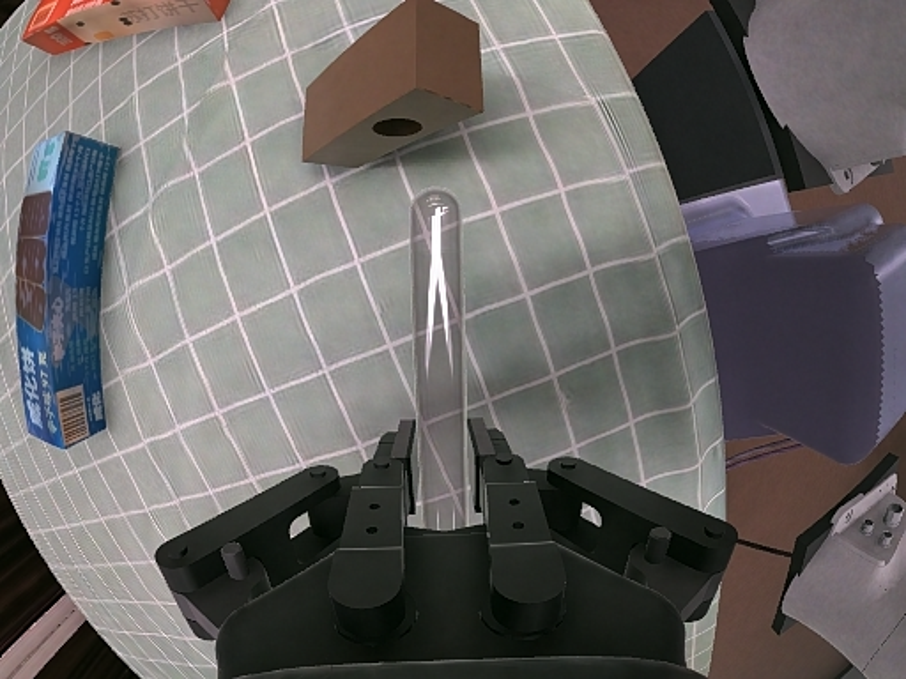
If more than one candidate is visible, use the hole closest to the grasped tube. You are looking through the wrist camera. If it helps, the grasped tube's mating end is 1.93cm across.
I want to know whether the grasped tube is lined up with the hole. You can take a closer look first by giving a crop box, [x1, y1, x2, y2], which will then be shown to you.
[290, 0, 700, 410]
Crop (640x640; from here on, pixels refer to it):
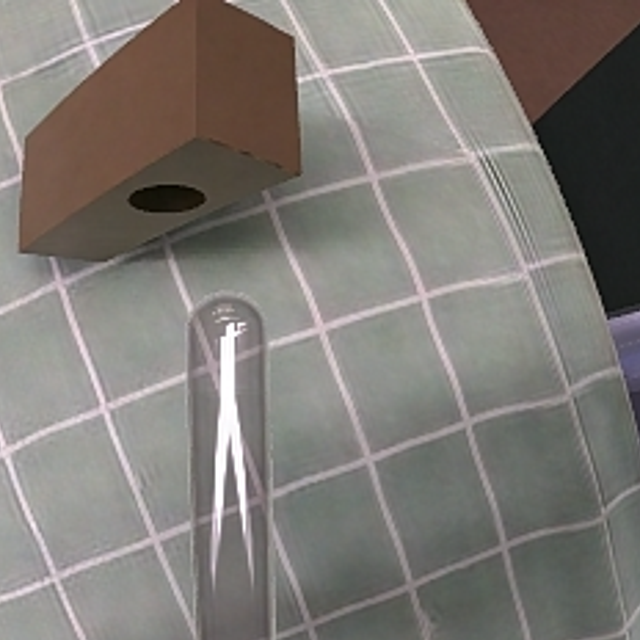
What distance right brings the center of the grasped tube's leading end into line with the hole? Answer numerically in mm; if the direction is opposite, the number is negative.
-14
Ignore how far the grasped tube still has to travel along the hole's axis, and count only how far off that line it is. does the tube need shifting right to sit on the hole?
no
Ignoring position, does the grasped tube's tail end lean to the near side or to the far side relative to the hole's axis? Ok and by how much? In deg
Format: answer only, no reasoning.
0°
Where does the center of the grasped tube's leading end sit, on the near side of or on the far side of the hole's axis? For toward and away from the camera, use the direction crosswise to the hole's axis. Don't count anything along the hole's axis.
Near side
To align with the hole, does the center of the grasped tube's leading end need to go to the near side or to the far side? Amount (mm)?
Far side, 10 mm
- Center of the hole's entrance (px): [166, 199]
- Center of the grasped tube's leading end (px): [225, 292]
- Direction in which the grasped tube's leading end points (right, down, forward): [-0.02, -0.99, -0.15]
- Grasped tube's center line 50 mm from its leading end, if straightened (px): [231, 504]
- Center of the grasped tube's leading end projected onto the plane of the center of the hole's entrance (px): [223, 183]
